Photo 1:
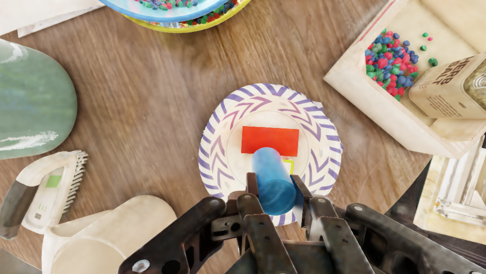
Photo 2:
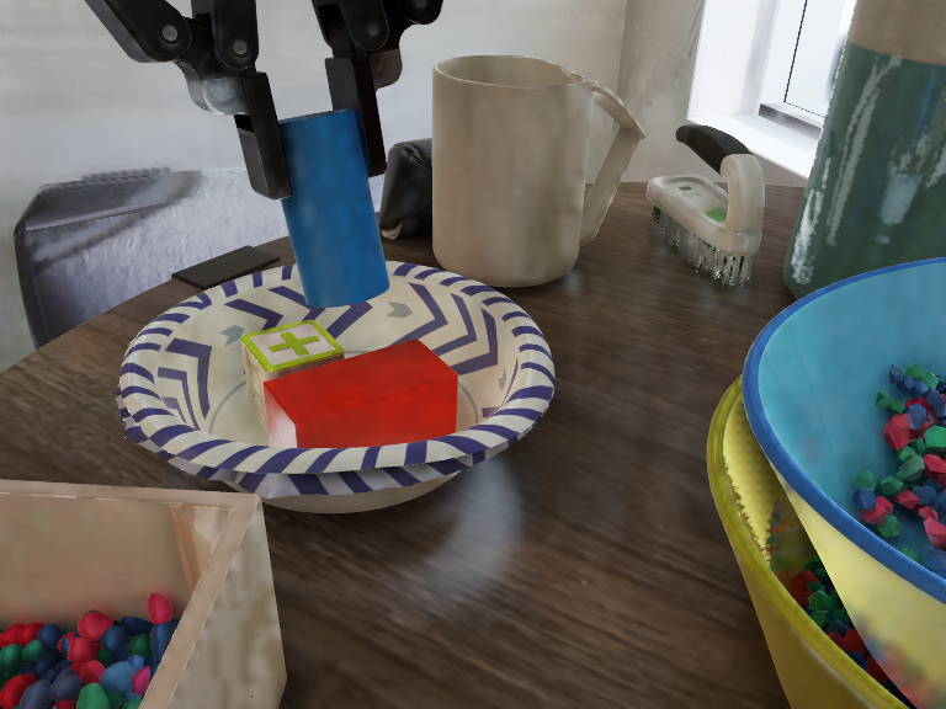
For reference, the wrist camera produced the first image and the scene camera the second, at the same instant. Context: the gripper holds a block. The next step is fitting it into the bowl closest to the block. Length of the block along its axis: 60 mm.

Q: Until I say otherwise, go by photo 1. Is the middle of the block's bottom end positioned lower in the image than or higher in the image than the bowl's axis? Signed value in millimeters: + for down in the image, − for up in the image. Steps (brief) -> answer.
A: Leading end at (266, 161), bowl at (267, 157)
Gap along the axis ≈ 18.7 mm
Pushed straight in, it lands at (264, 157)
Its miss has a component of 0.4 px down in the image
Scale that way ≈ 0.95 px/mm
Offset = 0.4 / 0.95 = 0.4 mm
Answer: 0.4
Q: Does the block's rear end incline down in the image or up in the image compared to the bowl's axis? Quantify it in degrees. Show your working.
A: Leading end at (266, 161)
50 mm back along its center line: (273, 190)
If it were straight, that would be at (270, 174)
The difference has a component of 16.3 px down in the image
At about 1.35 px/mm, that's 16.3 / 1.35 = 12.1 mm
Its rear end leans asin(12.1 / 50) = 14° that way, so its leading end points up in the image
Answer: Down, 14°
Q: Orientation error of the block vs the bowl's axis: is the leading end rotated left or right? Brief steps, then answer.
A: Leading end at (266, 161)
50 mm back along its center line: (273, 190)
If it were straight, that would be at (270, 174)
The difference has a component of 4.0 px right
At about 1.38 px/mm, that's 4.0 / 1.38 = 2.9 mm
Its rear end leans asin(2.9 / 50) = 3° that way, so its leading end points left
Answer: Left
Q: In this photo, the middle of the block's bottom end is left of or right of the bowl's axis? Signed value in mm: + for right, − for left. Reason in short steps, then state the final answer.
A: Leading end at (266, 161), bowl at (267, 157)
Gap along the axis ≈ 18.7 mm
Pushed straight in, it lands at (264, 157)
Its miss has a component of 2.6 px left
Scale that way ≈ 0.96 px/mm
Offset = 2.6 / 0.96 = 2.7 mm
Answer: -2.7
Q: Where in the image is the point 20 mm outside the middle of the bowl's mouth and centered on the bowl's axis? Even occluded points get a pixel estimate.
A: (269, 161)
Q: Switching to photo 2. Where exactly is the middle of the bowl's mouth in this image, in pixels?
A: (344, 343)
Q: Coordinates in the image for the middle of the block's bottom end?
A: (348, 294)
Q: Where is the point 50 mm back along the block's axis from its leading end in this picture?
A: (315, 147)
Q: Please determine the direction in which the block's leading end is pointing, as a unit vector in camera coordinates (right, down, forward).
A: [0.16, 0.92, 0.35]
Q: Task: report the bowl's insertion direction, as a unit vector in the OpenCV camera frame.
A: [-0.03, 0.86, 0.51]
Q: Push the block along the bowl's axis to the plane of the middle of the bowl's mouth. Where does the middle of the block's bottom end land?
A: (350, 341)
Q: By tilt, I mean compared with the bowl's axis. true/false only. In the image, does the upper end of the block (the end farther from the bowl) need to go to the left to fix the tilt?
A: false
